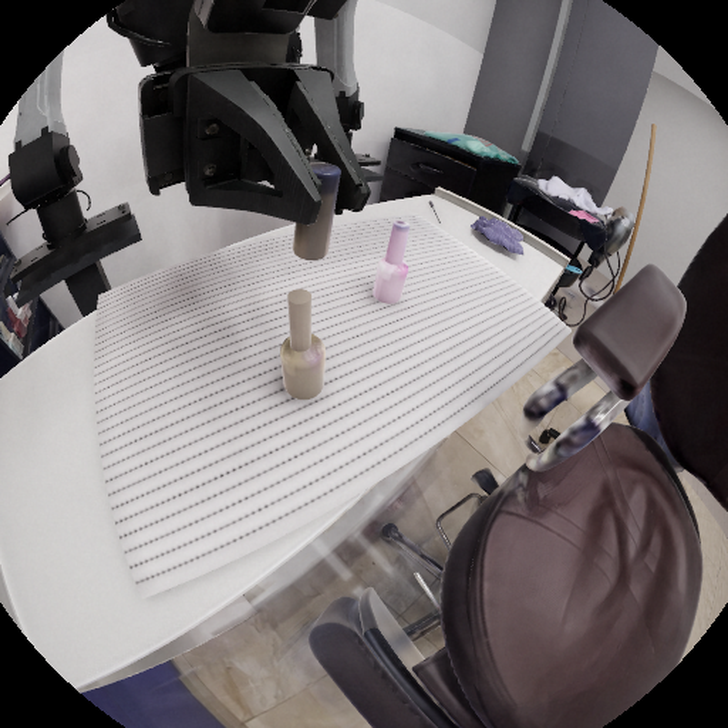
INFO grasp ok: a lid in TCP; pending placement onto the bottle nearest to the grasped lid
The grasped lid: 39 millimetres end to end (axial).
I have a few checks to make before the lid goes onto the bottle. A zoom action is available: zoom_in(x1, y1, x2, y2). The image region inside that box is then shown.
zoom_in(190, 70, 430, 310)
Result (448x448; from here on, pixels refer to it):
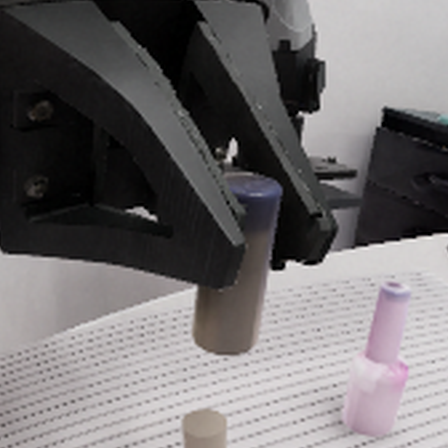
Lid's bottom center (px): (225, 338)
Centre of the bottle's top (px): (204, 422)
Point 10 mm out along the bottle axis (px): (204, 390)
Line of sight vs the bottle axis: 52°
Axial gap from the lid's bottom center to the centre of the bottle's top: 26 mm
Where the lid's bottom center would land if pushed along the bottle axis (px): (222, 424)
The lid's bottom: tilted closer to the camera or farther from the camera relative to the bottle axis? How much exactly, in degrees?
6° farther
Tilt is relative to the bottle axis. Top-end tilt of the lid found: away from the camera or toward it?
The top end is tilted 6° toward the camera.
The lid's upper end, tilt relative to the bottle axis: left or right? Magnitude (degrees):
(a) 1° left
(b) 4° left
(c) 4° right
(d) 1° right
c
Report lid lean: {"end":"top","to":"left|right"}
{"end":"top","to":"right"}
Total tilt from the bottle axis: 7°
